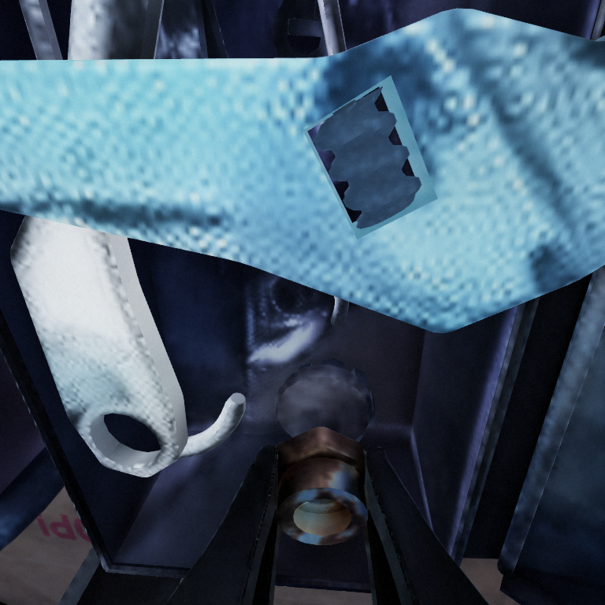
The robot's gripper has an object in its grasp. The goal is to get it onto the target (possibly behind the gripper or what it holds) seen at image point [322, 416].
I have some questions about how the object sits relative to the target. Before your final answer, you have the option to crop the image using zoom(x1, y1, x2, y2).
zoom(220, 320, 440, 540)
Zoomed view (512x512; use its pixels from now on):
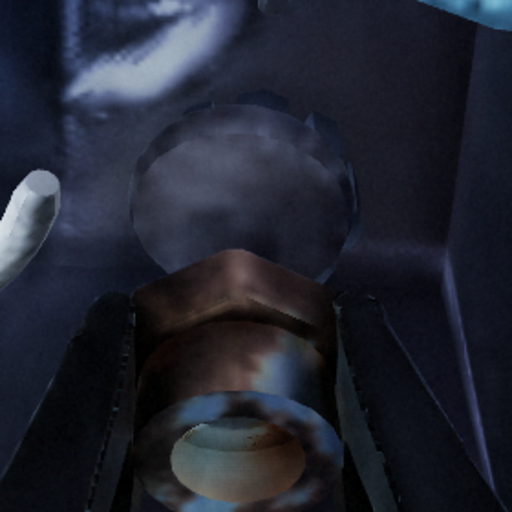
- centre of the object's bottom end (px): (233, 329)
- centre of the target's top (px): (238, 225)
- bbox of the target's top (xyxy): [131, 137, 347, 302]
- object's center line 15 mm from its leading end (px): (237, 451)
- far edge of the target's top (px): (233, 303)
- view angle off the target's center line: 44°
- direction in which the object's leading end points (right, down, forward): [0.02, -0.43, 0.90]
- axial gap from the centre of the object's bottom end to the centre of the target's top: 15.2 mm
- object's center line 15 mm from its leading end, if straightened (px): (226, 451)
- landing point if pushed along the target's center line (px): (239, 235)

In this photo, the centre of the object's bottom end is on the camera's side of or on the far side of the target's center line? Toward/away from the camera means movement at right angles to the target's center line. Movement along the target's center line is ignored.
far side
